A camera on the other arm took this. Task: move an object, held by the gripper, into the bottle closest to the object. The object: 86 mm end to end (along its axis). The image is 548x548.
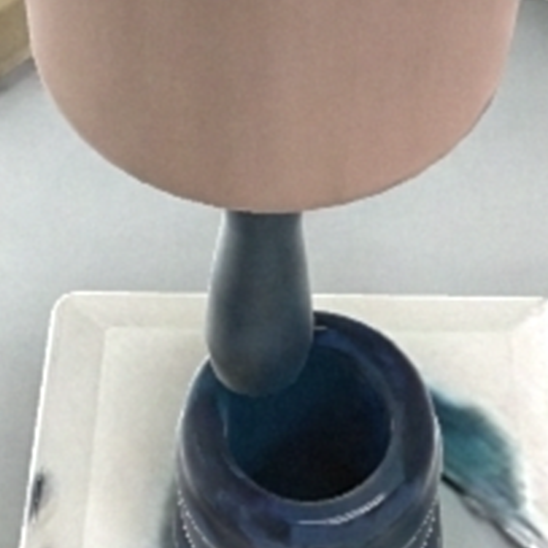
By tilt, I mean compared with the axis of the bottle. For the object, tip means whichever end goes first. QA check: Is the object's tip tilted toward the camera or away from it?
The tip is tilted 2° away from the camera.

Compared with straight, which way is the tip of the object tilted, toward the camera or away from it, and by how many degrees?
Away from the camera, 2°

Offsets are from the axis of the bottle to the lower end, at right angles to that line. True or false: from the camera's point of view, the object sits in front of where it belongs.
False

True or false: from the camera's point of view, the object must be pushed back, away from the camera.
False
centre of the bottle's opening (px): (308, 412)
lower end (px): (257, 361)
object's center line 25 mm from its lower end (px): (270, 11)
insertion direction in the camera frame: [0.01, 0.68, 0.73]
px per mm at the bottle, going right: 22.4
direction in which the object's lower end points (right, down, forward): [-0.03, 0.66, 0.75]
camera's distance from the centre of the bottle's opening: 7.0 cm
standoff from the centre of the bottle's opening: 1 mm
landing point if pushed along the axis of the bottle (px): (257, 373)
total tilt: 3°
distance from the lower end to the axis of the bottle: 3 mm
